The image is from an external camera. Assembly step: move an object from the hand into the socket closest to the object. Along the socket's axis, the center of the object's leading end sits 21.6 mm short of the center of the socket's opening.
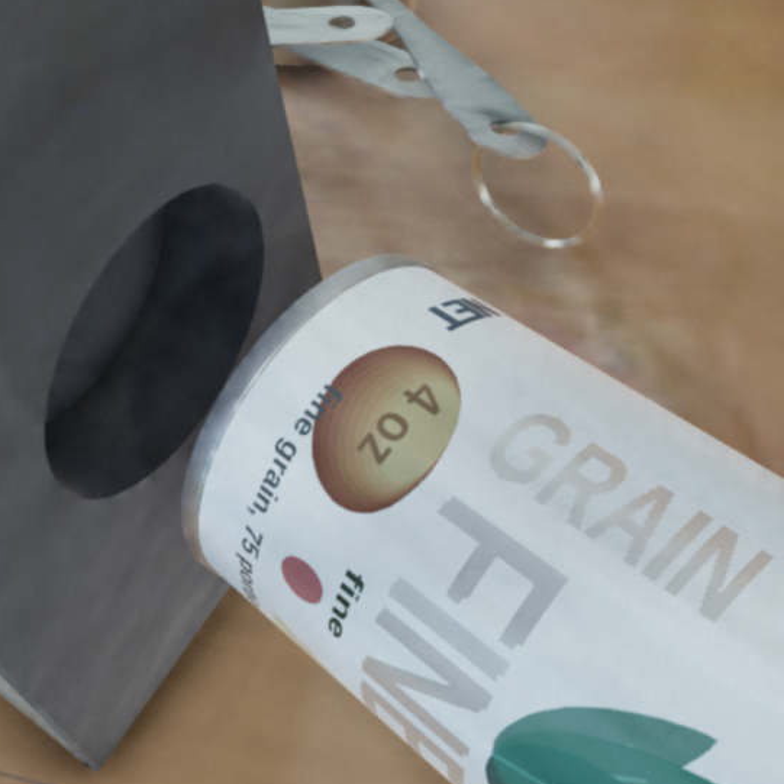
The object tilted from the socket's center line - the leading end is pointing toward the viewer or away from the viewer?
away
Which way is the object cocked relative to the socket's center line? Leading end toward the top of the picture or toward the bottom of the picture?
up
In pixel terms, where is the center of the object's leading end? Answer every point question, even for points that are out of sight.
(315, 415)
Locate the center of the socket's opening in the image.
(162, 345)
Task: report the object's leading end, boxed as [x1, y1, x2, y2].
[178, 251, 438, 567]
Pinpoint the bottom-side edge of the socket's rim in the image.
(79, 498)
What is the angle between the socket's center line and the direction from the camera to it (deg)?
62
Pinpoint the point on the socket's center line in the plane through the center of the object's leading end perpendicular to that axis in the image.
(313, 427)
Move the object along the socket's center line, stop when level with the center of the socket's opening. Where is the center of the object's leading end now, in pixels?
(164, 333)
